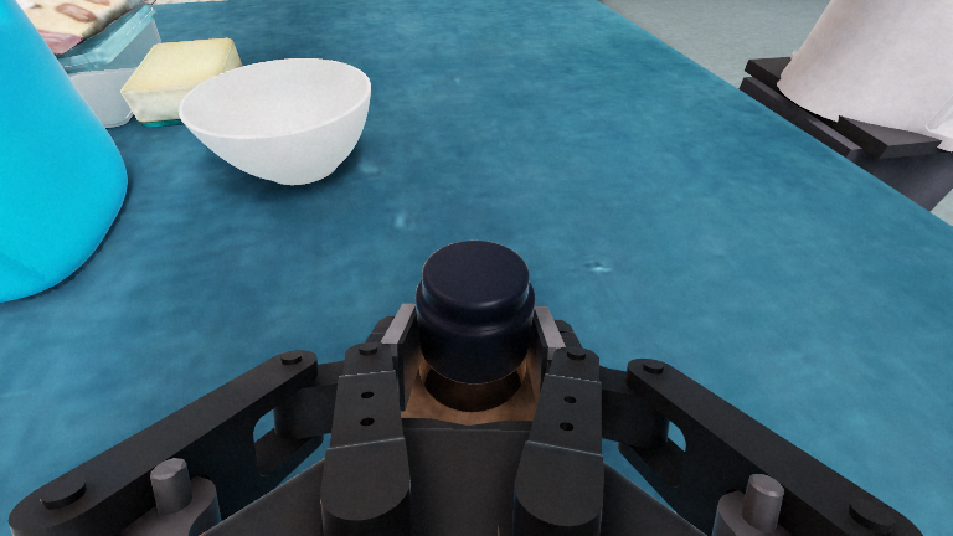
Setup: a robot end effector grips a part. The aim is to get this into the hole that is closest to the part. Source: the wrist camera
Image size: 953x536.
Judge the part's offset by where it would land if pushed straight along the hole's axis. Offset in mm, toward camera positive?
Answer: -2.4 mm

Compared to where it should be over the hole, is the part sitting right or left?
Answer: right

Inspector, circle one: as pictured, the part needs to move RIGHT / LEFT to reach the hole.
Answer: Left

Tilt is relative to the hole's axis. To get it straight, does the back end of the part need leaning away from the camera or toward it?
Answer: Toward the camera
